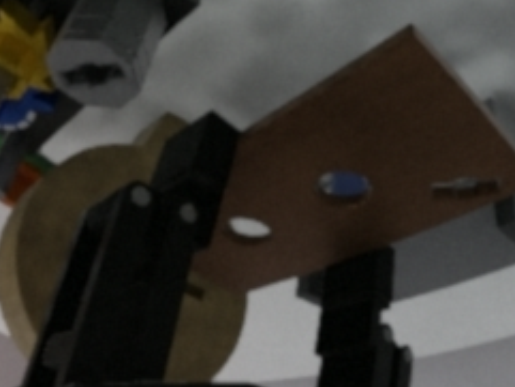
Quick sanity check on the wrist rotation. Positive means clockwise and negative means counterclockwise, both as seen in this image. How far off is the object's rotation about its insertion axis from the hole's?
4°

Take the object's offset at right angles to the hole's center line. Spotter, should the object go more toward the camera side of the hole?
No
